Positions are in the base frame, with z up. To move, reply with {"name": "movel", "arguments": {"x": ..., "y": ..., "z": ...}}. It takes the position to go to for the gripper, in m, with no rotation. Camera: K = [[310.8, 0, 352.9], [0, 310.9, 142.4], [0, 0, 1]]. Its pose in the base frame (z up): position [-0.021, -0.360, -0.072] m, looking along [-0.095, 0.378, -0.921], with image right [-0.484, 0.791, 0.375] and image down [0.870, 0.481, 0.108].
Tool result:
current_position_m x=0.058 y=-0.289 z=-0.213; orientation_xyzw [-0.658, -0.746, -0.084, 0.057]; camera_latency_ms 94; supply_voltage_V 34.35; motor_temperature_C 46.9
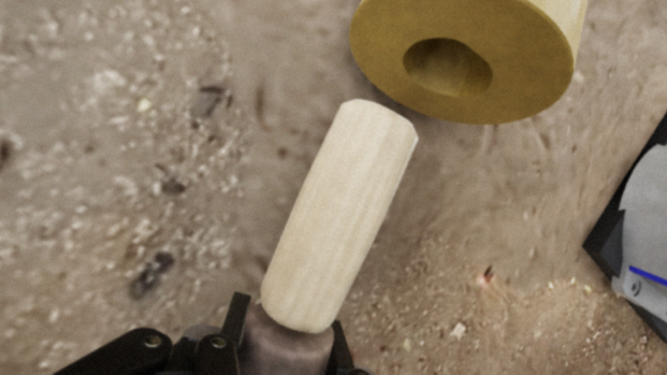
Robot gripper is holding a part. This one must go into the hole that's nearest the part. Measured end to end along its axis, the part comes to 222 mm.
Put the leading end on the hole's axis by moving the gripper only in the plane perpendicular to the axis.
{"name": "movel", "arguments": {"x": 0.055, "y": -0.274, "z": -0.199}}
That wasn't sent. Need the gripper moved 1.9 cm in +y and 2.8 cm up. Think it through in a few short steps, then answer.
Now at x=0.058 y=-0.289 z=-0.213
Move by x=0.000 y=0.019 z=0.028
x: 0.058 + 0.000 = 0.058
y: -0.289 + 0.019 = -0.270
z: -0.213 + 0.028 = -0.185
So: {"name": "movel", "arguments": {"x": 0.058, "y": -0.270, "z": -0.185}}
